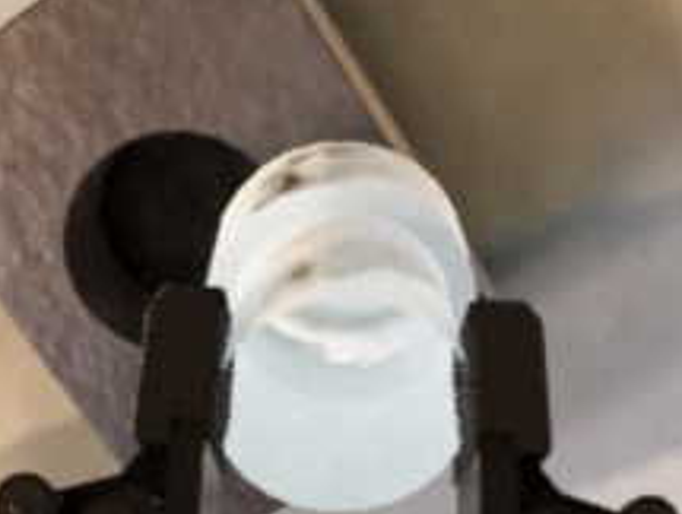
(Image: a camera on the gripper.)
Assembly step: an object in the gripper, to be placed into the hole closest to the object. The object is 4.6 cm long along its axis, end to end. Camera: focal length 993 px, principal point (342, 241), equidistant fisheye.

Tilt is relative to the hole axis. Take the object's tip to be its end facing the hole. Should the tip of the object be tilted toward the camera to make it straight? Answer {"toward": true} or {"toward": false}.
{"toward": false}
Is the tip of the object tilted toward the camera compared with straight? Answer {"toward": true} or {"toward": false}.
{"toward": true}
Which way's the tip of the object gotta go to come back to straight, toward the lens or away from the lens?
Away
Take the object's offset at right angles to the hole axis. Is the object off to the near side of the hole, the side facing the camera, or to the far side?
near
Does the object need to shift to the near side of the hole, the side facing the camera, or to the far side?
far
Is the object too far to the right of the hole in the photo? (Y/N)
Y
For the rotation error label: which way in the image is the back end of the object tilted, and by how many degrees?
Right, 3°
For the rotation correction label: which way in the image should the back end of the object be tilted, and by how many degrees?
Left, 3°
